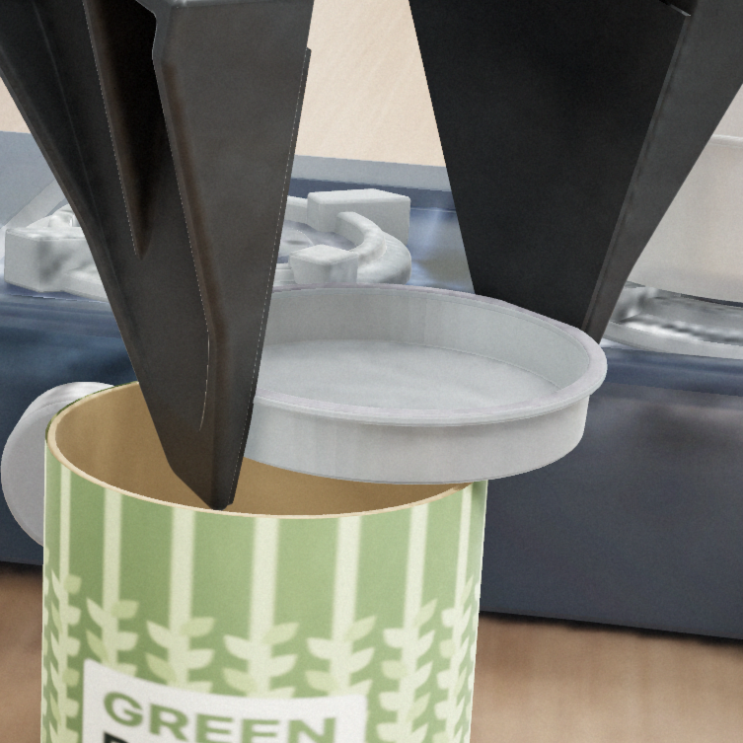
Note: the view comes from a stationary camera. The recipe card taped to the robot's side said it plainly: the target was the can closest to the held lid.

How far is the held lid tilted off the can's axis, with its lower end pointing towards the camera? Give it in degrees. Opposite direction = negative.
-1

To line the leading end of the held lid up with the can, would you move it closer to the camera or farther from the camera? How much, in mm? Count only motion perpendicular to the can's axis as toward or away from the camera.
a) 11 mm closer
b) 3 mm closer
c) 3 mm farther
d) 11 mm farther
a

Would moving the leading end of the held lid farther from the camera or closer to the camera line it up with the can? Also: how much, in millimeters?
Closer, 11 mm

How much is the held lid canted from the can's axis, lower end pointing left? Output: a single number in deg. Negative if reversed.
0

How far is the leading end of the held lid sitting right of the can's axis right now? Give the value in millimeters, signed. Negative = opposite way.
16

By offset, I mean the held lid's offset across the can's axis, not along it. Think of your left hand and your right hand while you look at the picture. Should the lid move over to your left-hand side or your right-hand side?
It should move over to the left-hand side.
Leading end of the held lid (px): (382, 413)
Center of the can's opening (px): (268, 439)
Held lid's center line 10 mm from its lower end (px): (386, 348)
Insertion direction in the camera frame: [-0.05, 0.96, 0.27]
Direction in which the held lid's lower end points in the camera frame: [-0.05, 0.96, 0.28]
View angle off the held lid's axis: 71 deg
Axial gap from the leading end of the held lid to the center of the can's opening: 1 mm
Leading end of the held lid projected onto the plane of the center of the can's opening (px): (382, 422)
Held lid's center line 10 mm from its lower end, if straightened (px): (387, 348)
